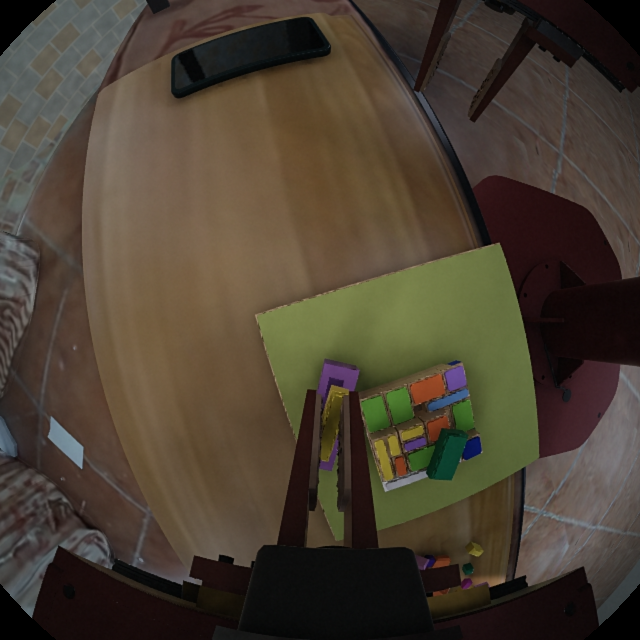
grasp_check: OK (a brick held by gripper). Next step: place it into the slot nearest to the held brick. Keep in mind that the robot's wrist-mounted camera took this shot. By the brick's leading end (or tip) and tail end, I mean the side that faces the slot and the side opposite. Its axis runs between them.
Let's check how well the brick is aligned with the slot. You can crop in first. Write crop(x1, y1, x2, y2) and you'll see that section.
crop(230, 320, 410, 500)
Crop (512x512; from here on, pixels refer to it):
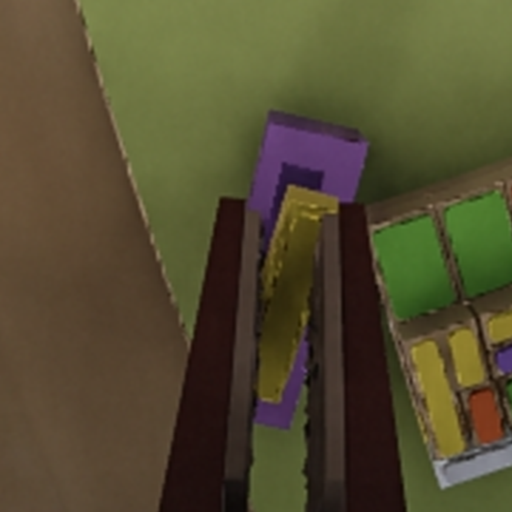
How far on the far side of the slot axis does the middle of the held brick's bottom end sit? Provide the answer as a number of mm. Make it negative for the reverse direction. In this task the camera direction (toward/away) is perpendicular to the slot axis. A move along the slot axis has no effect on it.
-5
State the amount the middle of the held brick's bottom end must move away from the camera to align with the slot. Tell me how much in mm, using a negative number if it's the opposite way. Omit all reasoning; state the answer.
5
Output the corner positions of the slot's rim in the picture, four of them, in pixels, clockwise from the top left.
(282, 162), (324, 172), (286, 317), (245, 308)
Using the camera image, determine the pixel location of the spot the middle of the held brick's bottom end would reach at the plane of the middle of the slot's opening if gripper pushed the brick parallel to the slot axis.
(280, 218)
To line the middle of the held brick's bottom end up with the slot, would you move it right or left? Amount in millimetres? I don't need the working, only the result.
right, 1 mm
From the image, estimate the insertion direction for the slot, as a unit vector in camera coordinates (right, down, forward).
[0.02, 0.02, 1.00]
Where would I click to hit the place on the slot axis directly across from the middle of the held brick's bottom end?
(289, 315)
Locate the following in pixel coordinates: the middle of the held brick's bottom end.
(283, 284)
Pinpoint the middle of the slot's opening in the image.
(284, 242)
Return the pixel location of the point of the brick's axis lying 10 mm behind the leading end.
(284, 308)
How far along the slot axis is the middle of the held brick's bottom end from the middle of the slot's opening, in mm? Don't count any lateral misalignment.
43 mm
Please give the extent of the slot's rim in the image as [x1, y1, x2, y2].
[245, 162, 324, 317]
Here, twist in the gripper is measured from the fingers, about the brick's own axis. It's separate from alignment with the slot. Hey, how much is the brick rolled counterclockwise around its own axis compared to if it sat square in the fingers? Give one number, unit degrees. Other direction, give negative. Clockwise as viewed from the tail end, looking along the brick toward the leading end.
-13
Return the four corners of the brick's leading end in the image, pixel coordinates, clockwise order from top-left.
(288, 184), (337, 197), (279, 377), (232, 365)
